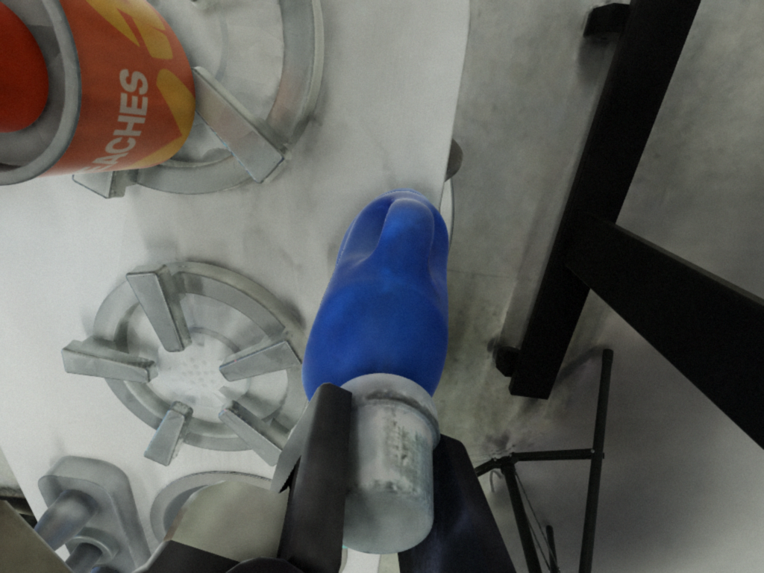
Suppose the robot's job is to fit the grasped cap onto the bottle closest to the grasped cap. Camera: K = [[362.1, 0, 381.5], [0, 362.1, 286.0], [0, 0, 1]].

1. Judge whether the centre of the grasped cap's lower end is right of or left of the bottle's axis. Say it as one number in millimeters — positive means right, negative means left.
3.8
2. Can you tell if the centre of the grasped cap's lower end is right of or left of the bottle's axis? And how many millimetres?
3.8 mm right
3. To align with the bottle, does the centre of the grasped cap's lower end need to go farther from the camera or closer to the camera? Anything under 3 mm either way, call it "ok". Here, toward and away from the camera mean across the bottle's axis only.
ok
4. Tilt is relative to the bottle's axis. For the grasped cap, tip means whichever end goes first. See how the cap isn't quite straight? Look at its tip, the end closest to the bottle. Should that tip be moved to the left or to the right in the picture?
Right
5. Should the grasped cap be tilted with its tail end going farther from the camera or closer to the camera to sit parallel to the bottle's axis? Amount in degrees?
0°
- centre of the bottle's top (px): [367, 400]
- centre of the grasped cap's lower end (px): [381, 416]
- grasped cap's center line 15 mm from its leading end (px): [379, 474]
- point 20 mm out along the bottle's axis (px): [355, 473]
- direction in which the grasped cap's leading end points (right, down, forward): [0.03, -0.43, 0.90]
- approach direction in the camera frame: [0.08, -0.42, 0.90]
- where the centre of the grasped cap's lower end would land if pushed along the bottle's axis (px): [383, 403]
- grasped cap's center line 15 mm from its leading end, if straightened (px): [375, 473]
